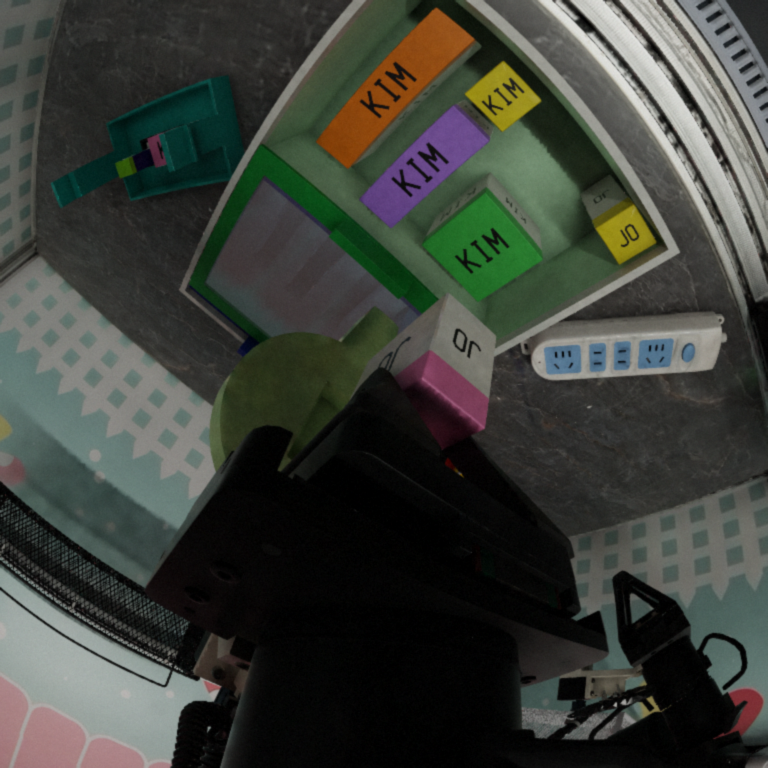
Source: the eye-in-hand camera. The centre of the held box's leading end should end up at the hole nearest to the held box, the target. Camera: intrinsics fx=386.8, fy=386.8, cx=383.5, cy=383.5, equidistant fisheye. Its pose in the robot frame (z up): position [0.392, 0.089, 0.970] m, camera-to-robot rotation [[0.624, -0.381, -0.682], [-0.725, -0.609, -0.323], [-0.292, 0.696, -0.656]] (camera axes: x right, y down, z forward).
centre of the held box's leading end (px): (375, 415)
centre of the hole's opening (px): (330, 432)
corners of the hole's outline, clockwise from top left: (327, 380), (367, 412), (334, 489), (286, 456)
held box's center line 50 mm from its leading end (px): (448, 365)
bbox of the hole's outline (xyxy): [286, 380, 367, 489]
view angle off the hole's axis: 37°
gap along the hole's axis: 37.1 mm
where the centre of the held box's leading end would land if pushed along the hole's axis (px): (333, 437)
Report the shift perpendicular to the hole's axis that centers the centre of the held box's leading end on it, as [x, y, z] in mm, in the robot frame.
[0.0, 3.1, -1.6]
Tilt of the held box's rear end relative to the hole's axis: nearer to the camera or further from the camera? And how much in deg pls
nearer, 1°
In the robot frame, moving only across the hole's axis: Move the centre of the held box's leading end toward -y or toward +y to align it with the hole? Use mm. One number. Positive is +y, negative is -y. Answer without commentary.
3.1
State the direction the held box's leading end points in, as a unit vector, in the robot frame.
[-1.00, -0.07, 0.02]
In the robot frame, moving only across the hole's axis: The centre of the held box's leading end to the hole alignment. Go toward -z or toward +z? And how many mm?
-z, 1.6 mm
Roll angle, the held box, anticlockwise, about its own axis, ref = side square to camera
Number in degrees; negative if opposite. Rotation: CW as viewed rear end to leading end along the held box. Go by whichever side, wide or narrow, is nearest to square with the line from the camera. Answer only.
26
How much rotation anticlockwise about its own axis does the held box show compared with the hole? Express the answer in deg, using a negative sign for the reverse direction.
0
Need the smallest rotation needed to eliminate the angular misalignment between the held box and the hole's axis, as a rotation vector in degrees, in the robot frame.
[0, -1, -4]
